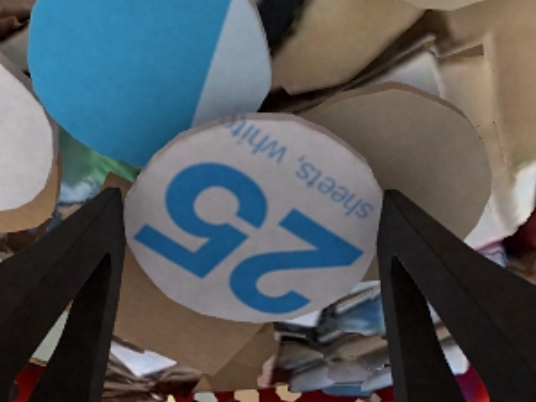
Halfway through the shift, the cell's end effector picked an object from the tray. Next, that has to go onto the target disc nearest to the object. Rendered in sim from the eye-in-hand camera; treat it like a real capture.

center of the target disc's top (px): (375, 201)
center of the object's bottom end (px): (254, 225)
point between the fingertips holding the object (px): (252, 211)
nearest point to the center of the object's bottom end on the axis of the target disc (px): (376, 212)
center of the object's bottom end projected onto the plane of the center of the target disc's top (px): (255, 214)

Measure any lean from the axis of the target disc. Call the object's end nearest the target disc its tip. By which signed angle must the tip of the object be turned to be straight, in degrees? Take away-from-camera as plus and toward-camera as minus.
-5°

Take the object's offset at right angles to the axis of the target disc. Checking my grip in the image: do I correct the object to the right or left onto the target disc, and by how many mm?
Right, 27.7 mm

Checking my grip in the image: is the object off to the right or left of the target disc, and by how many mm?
Left, 27.7 mm

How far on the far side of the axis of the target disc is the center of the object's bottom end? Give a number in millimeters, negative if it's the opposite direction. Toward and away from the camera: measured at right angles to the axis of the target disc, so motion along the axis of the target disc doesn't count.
3.1

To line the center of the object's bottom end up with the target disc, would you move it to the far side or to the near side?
near side
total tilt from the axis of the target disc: 8°
